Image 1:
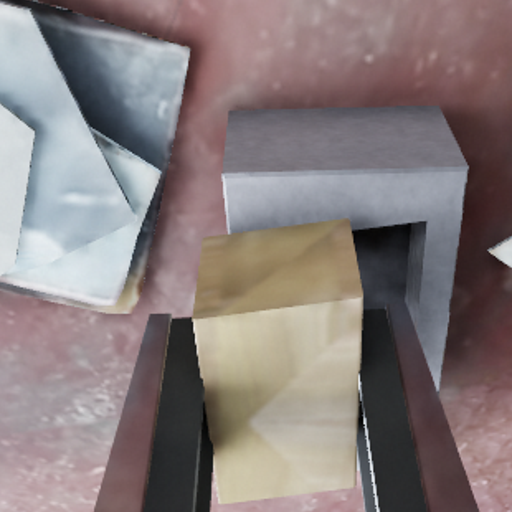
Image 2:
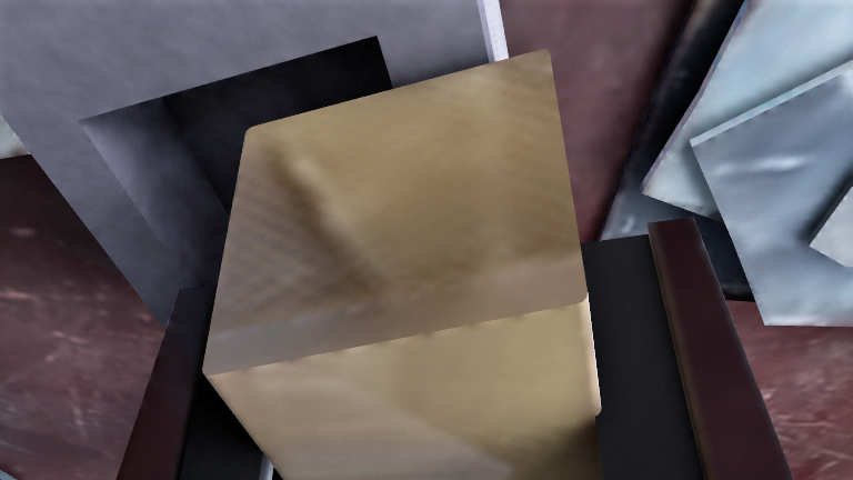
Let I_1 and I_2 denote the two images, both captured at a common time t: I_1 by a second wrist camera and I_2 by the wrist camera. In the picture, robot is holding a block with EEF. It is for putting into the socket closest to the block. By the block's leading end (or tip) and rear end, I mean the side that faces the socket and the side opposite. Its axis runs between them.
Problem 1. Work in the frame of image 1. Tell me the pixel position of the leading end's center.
(280, 325)

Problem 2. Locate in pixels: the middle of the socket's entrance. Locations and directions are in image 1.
(349, 328)

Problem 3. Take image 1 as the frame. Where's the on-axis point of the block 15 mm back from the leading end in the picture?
(281, 368)

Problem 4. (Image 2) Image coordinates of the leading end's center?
(442, 255)

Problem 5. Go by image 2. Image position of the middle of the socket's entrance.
(304, 249)

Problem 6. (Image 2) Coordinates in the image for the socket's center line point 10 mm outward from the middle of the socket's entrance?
(297, 319)

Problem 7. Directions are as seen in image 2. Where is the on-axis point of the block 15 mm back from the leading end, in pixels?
(445, 366)

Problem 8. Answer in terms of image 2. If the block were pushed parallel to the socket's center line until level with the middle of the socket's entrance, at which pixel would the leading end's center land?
(442, 245)

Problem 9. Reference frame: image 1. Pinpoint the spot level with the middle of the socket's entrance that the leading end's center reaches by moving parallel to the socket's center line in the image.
(280, 321)

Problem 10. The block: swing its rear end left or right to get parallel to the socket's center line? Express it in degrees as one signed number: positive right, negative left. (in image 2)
0

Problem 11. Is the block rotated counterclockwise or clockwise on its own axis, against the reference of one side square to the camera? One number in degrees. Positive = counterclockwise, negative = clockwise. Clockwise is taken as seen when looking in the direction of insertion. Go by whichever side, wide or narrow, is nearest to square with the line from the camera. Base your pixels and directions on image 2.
10

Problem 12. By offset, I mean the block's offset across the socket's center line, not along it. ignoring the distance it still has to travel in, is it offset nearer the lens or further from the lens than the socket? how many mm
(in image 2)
nearer the lens, 1.7 mm

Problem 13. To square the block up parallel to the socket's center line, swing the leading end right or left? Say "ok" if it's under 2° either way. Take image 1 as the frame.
ok
